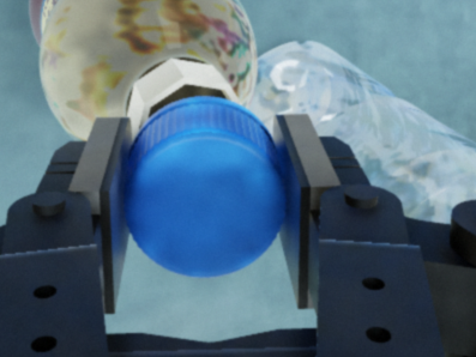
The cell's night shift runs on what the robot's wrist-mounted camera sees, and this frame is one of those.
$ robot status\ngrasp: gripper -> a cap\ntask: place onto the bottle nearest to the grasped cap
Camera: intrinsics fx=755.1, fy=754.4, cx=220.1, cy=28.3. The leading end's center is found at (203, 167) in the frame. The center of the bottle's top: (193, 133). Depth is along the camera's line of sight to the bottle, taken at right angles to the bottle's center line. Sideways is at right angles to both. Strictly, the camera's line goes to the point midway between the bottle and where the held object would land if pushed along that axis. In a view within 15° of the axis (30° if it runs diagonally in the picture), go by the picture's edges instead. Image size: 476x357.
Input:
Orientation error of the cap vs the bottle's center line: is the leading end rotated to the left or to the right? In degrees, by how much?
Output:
10 degrees right
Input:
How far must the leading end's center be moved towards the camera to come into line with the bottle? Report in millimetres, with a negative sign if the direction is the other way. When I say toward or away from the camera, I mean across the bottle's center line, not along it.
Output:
+5
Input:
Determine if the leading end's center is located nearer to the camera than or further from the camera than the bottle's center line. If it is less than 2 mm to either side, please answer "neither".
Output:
further
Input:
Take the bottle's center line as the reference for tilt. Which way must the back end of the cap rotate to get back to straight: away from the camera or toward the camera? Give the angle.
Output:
Away from the camera, 5°
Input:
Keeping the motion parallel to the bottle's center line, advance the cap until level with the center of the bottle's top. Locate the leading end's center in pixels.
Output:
(197, 156)
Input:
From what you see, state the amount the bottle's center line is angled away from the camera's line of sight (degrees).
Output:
24
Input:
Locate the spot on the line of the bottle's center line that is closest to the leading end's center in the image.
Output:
(200, 143)
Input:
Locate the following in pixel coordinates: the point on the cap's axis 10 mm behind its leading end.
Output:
(204, 188)
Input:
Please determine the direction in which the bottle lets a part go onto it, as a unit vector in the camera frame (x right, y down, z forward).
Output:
[-0.25, -0.23, 0.94]
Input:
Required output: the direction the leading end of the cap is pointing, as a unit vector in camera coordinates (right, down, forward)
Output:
[-0.05, -0.23, 0.97]
